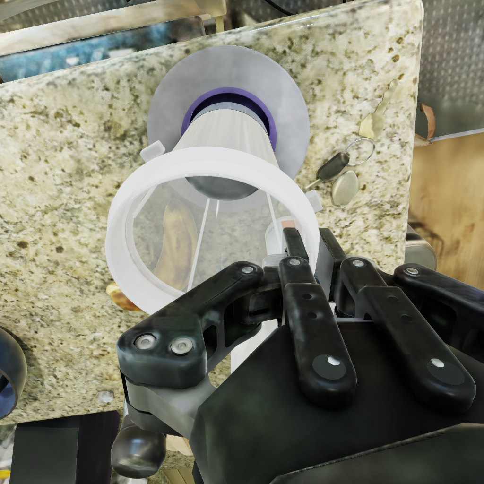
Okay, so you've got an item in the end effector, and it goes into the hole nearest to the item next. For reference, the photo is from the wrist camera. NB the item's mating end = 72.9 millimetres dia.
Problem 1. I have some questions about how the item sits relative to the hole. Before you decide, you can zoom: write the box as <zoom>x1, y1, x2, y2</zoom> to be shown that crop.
<zoom>90, 20, 350, 280</zoom>
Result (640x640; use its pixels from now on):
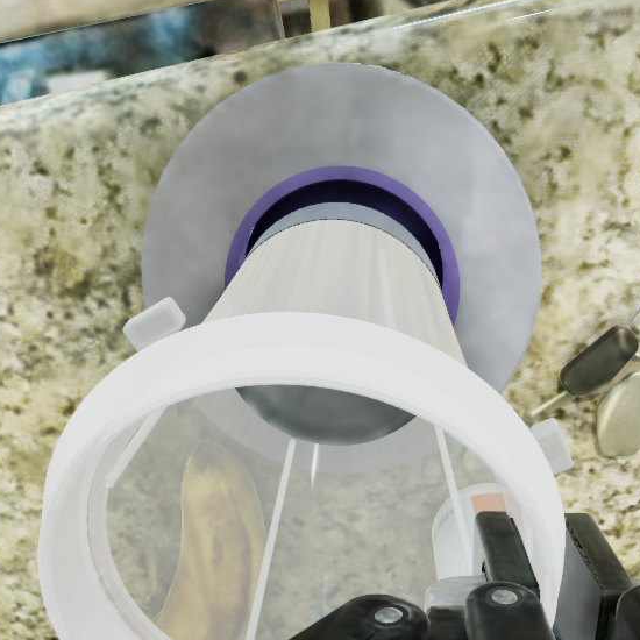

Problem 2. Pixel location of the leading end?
(339, 307)

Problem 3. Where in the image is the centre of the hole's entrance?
(342, 295)

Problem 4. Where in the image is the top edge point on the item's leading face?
(336, 201)

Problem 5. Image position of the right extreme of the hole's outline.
(448, 294)

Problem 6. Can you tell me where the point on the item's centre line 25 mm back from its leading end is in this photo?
(336, 335)

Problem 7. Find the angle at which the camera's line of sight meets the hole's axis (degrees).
14.0

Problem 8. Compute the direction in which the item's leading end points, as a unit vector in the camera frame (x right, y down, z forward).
[0.01, -0.60, 0.80]

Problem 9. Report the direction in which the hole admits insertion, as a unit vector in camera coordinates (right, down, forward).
[-0.01, -0.52, 0.85]

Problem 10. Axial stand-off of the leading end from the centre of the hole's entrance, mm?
Can't tell exactly when looking along the axis: probably 0 to 25 mm. A look from the side would help.

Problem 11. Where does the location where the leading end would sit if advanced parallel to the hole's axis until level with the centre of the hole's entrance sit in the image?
(340, 303)

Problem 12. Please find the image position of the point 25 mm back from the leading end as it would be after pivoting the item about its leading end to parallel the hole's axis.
(337, 328)

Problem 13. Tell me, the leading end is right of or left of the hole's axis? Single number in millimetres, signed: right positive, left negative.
-1.0

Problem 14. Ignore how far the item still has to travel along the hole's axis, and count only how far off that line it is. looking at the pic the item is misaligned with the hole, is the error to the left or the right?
to the left

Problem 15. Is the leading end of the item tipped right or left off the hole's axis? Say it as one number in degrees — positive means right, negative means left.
1.3

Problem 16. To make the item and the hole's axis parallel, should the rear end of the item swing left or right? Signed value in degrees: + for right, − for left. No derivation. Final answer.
1.3

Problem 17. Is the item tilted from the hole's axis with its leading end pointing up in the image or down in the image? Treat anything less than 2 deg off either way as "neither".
Up

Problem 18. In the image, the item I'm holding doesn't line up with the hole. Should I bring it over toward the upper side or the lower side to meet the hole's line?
upper

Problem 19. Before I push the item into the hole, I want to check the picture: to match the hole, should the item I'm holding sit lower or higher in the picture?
higher
